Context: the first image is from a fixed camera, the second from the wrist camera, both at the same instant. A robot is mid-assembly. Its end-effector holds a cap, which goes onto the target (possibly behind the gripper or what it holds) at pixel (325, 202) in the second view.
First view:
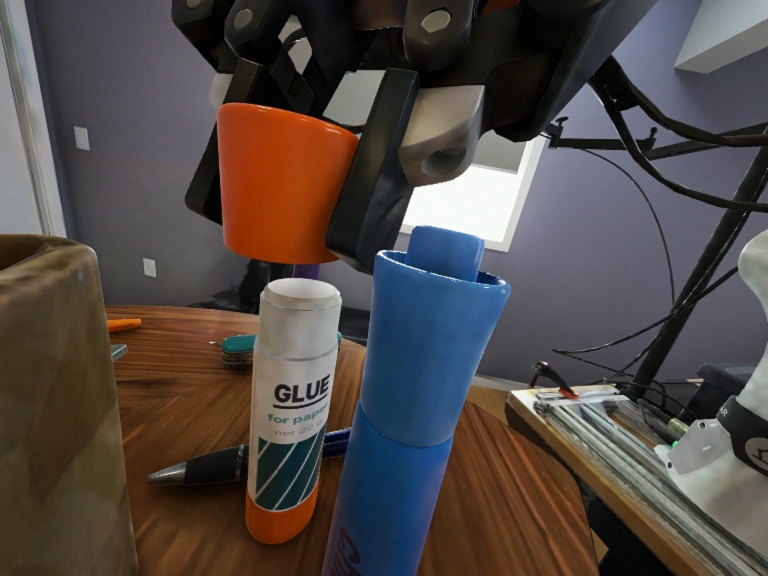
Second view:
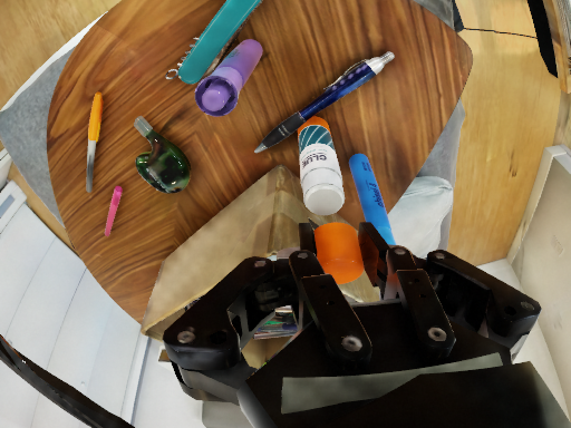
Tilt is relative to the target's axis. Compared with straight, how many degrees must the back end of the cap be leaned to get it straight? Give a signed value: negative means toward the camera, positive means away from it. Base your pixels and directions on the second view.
-6.6°

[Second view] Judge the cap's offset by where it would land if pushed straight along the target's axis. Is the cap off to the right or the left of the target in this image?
The right

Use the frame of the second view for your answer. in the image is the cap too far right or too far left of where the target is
too far right

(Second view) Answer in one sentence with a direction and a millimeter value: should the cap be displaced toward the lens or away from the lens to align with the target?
It should be displaced 14.6 mm toward the lens.

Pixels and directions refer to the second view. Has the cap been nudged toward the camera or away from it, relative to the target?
Away from it

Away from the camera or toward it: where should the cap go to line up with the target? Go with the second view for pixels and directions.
Toward it
